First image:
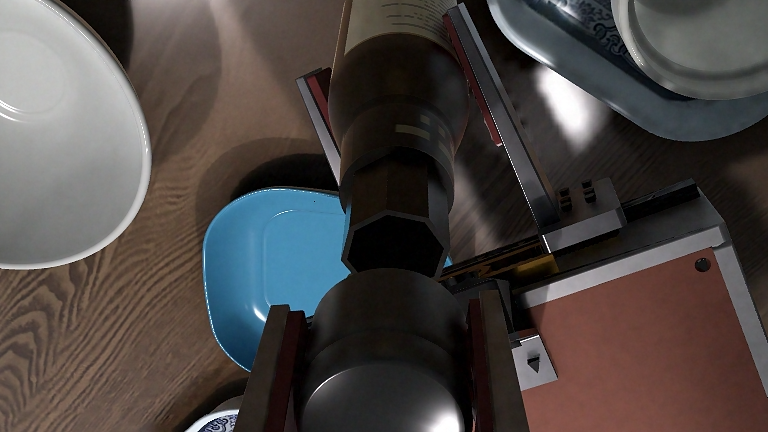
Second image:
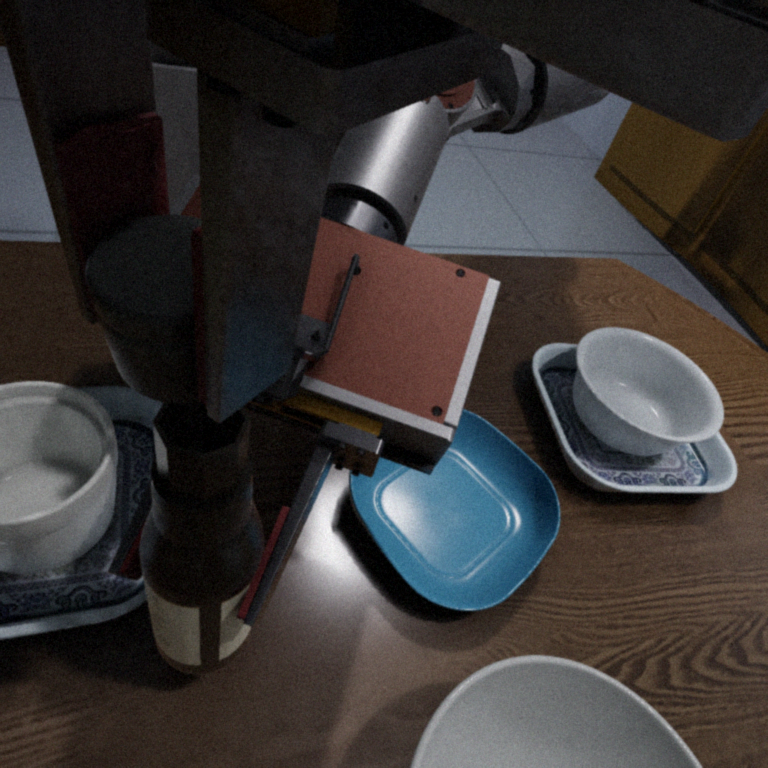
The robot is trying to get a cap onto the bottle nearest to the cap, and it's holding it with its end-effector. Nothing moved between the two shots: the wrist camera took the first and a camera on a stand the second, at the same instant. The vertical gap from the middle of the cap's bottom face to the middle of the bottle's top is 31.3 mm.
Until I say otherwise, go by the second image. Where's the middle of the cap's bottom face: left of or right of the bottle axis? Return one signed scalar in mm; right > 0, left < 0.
-3.1
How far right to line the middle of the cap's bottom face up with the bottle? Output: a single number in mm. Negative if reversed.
3.1
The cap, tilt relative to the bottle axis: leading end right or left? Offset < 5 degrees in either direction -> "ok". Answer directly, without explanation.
right
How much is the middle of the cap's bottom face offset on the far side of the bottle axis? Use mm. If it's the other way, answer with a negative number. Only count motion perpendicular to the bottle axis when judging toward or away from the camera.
-3.1
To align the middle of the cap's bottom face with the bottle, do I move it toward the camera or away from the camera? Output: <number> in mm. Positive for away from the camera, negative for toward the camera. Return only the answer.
3.1
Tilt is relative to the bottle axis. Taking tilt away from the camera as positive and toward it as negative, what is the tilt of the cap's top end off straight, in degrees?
-6°
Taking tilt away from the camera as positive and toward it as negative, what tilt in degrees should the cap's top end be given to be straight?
+6°
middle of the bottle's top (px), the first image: [395, 253]
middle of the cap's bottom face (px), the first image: [389, 335]
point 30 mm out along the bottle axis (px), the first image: [393, 346]
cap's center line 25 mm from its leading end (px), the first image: [384, 421]
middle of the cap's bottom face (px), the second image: [187, 347]
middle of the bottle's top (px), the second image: [202, 420]
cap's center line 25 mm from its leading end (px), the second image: [169, 267]
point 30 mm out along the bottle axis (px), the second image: [201, 342]
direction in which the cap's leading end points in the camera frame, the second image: [-0.13, 0.58, 0.80]
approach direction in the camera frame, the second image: [-0.22, 0.67, 0.71]
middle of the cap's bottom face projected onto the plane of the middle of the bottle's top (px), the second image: [190, 429]
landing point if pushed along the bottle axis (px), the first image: [392, 239]
